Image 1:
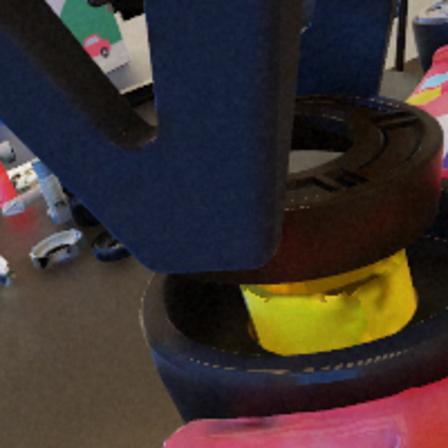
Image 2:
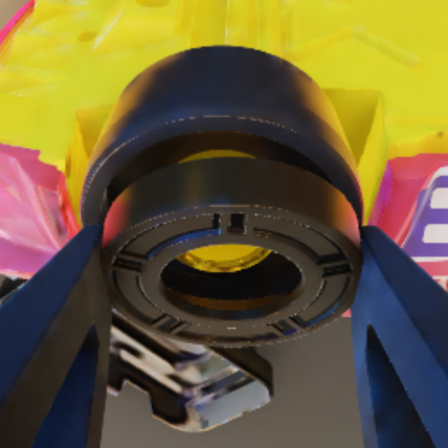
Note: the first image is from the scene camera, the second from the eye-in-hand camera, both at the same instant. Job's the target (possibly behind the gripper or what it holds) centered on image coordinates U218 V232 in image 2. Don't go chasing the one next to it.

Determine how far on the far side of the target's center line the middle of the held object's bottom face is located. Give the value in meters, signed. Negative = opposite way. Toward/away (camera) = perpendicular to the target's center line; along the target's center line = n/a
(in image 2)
-0.0049
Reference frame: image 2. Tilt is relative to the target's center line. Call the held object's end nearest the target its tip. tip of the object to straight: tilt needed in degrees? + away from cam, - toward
+10°
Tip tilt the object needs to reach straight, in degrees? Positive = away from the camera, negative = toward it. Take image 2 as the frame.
+10°
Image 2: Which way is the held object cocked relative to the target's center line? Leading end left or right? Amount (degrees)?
left, 1°
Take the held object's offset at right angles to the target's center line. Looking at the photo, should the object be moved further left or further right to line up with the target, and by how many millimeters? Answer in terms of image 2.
Further left, 2.1 mm
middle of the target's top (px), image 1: [316, 256]
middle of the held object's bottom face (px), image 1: [271, 203]
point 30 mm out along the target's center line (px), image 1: [249, 16]
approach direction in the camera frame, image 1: [0.34, 0.88, 0.34]
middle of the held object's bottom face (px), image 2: [231, 239]
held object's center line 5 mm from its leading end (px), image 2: [231, 267]
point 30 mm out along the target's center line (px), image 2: [212, 383]
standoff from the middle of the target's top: 0.0068 m
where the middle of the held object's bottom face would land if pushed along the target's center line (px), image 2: [232, 210]
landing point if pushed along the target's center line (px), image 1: [285, 249]
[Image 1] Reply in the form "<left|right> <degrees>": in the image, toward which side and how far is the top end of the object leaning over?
right 9
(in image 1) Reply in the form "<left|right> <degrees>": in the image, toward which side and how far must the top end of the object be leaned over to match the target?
left 9
